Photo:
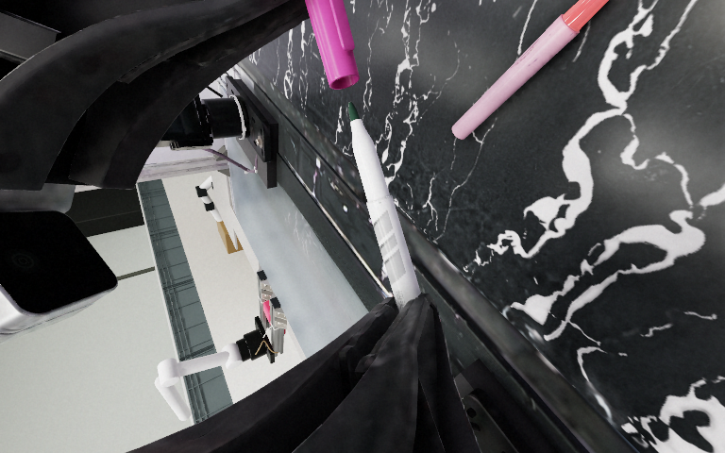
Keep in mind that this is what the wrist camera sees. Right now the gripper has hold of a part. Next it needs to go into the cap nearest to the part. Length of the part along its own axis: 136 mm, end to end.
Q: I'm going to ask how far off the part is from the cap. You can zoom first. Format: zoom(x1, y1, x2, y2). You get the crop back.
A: zoom(310, 50, 440, 180)
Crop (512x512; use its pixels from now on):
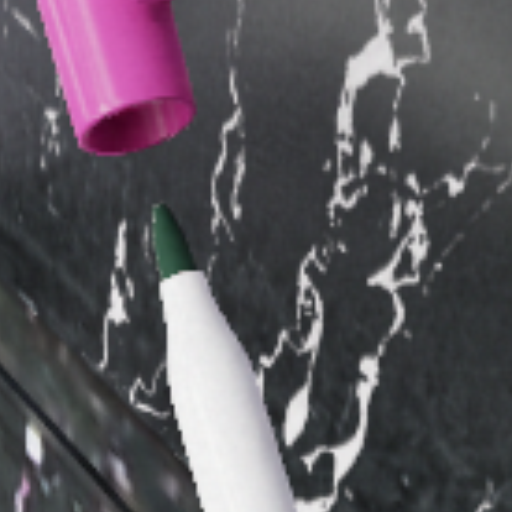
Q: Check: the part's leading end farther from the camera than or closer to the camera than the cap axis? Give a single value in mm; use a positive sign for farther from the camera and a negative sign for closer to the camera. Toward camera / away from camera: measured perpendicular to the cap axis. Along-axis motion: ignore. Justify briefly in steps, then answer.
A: Leading end at x=159, y=204, cap at x=137, y=127
Gap along the axis ≈ 5.7 mm
Pushed straight in, it lands at x=142, y=141
Its miss has a component of 14.5 px farther from the camera
Scale that way ≈ 4.32 px/mm
Offset = 14.5 / 4.32 = 3.4 mm
So: +3.4
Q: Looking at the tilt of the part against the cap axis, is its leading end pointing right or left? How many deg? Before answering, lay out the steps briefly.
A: Leading end at x=159, y=204
20 mm back along its center line: x=222, y=418
If it were straight, that would be at x=217, y=419
The difference has a component of 5.3 px right
At about 10.82 px/mm, that's 5.3 / 10.82 = 0.5 mm
Its rear end leans asin(0.5 / 20) = 1° that way, so its leading end points left
So: left, 1°
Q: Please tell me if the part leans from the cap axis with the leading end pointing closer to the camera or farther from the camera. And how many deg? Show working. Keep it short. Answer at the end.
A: If it were straight, the part would be seen about 73° from end-on
It's seen about 74° from end-on
Its rear end leans 74 - 73 = 1° farther from the camera, so its leading end points closer to the camera
So: closer, 1°
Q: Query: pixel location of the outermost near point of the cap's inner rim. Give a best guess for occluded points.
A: x=132, y=106
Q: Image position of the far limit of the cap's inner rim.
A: x=143, y=146
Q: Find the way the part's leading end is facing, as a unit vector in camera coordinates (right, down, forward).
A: [-0.29, -0.95, -0.10]
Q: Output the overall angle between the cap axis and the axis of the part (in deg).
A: 2°
